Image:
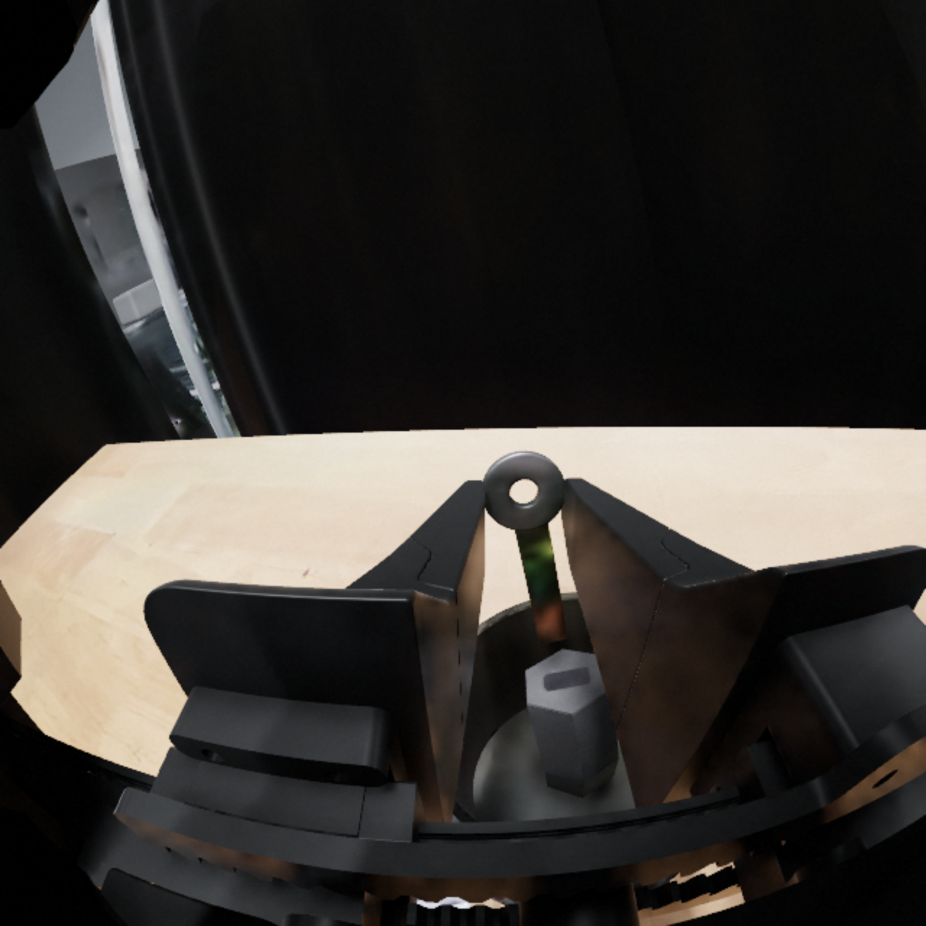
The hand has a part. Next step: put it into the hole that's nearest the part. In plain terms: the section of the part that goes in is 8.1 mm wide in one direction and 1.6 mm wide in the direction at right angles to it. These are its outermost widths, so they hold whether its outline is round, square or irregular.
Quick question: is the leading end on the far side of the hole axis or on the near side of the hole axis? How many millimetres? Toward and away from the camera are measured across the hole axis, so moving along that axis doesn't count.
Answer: 3 mm to the far side

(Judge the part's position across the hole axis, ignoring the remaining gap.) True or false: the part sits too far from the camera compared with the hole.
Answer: True

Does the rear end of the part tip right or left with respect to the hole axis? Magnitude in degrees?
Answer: 0°

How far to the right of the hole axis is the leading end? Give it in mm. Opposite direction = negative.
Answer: -2

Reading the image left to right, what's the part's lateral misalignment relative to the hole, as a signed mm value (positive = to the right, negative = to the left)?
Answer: -2 mm
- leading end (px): (553, 641)
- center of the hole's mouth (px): (567, 679)
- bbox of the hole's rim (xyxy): [543, 667, 590, 691]
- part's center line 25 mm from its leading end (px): (539, 567)
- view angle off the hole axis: 45°
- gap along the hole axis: 13 mm
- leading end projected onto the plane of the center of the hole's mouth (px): (560, 674)
